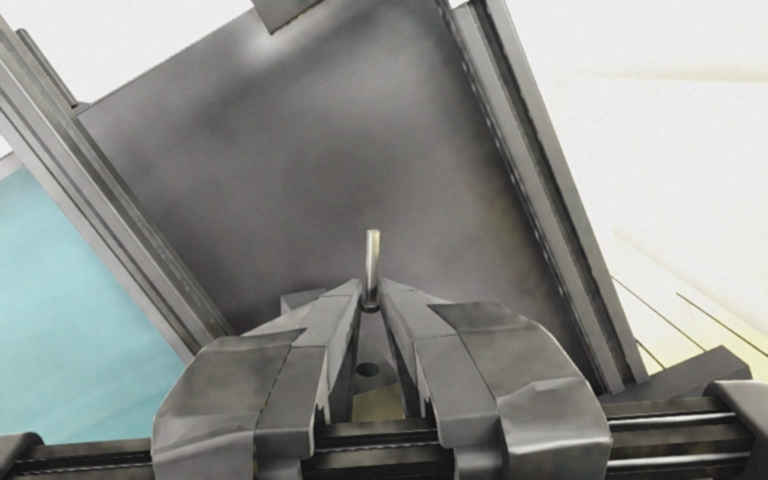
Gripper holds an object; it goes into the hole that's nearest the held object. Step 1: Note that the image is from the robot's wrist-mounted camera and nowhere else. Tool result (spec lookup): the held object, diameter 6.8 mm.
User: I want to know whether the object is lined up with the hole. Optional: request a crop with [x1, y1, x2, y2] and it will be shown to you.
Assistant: [270, 180, 490, 400]
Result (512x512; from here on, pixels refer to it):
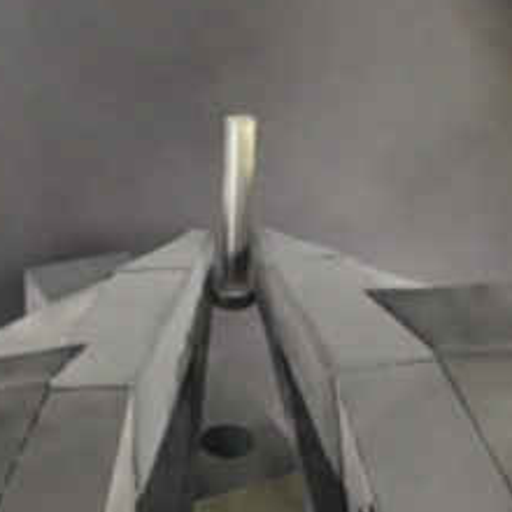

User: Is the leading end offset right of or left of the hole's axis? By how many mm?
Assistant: 0 mm

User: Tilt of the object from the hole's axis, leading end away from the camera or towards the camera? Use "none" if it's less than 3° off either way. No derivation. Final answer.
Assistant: none

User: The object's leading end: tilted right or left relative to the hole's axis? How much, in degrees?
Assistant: 0°

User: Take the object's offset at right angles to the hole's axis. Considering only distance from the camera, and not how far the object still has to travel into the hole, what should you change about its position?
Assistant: Move it closer to the camera

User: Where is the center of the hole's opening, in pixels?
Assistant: x=227, y=440

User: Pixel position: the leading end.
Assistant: x=233, y=301

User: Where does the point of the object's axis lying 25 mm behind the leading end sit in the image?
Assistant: x=237, y=144

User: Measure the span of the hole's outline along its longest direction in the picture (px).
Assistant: 56 px

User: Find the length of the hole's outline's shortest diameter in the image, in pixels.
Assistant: 34 px

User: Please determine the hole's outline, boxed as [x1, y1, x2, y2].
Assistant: [199, 424, 255, 458]

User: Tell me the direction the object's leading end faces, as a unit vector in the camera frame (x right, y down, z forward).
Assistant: [-0.03, 0.95, 0.32]

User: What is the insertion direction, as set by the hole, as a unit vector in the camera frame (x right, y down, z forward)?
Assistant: [-0.04, 0.94, 0.34]

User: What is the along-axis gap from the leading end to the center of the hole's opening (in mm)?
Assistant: 21 mm

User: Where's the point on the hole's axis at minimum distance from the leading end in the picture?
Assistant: x=230, y=317

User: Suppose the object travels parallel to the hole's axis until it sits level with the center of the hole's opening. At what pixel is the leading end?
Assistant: x=229, y=421
